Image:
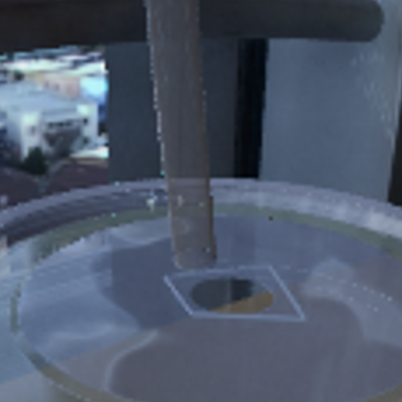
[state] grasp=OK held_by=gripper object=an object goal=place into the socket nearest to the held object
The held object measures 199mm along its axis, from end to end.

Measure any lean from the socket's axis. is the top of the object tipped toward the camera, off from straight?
yes
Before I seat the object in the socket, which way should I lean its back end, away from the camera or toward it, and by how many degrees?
Away from the camera, by 8 degrees.
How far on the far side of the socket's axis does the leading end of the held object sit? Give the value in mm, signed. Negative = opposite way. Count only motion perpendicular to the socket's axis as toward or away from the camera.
5.6
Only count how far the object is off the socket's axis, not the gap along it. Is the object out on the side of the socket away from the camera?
Yes
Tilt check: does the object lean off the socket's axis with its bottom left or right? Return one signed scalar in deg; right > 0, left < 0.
5
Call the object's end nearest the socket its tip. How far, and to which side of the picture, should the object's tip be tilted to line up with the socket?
5° to the left
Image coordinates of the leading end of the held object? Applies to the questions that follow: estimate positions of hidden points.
(195, 259)
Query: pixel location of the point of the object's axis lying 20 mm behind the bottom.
(182, 124)
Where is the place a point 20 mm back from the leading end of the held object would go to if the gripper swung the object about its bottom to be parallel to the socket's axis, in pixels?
(197, 117)
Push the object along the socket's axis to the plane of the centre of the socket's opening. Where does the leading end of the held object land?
(195, 270)
